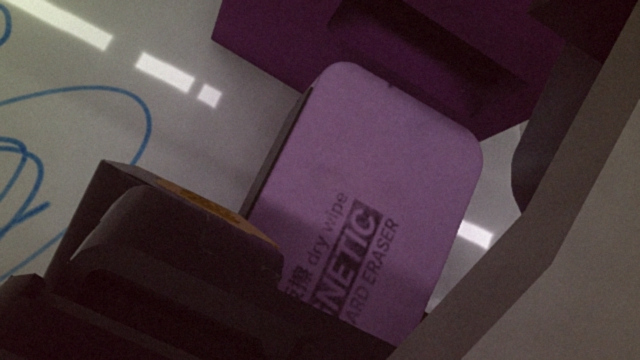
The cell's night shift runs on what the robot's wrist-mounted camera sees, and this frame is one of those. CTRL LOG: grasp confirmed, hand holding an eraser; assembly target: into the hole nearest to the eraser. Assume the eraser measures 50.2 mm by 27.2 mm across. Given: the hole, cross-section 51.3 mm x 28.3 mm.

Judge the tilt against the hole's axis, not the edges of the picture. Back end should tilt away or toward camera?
toward
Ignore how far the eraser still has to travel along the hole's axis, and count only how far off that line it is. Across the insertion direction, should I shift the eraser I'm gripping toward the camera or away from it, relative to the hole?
I should shift it toward the camera.
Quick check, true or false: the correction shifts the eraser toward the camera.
True
